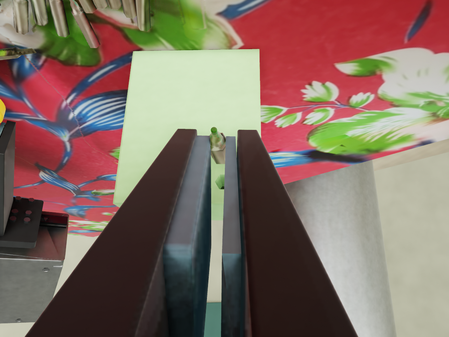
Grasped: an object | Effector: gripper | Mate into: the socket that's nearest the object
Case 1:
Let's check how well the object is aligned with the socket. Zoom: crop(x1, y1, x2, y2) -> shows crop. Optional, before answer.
crop(140, 60, 320, 240)
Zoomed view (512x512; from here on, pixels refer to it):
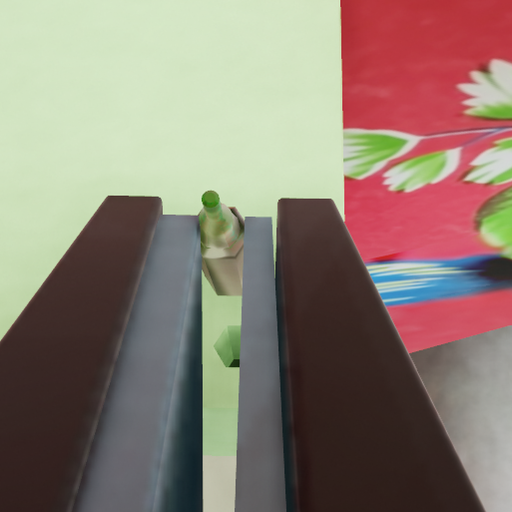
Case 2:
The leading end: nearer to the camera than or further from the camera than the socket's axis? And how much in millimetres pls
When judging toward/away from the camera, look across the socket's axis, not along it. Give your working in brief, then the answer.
Leading end at [231, 277], socket at [239, 346]
Gap along the axis ≈ 30.4 mm
Pushed straight in, it lands at [246, 367]
Its miss has a component of 21.6 px nearer to the camera
Scale that way ≈ 7.89 px/mm
Offset = 21.6 / 7.89 = 2.7 mm
=> 2.7 mm nearer
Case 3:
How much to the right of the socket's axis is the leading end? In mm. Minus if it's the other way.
+0.4
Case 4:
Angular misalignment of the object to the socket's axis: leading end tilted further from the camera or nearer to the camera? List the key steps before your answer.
Leading end at [231, 277]
20 mm back along its center line: [215, 218]
If it were straight, that would be at [214, 174]
The difference has a component of 41.3 px nearer to the camera
At about 12.92 px/mm, that's 41.3 / 12.92 = 3.2 mm
Its rear end leans asin(3.2 / 20) = 9° that way, so its leading end points further from the camera
=> further
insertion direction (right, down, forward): [0.05, 0.33, 0.94]
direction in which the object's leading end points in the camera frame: [0.04, 0.17, 0.98]
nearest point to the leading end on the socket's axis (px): [222, 250]
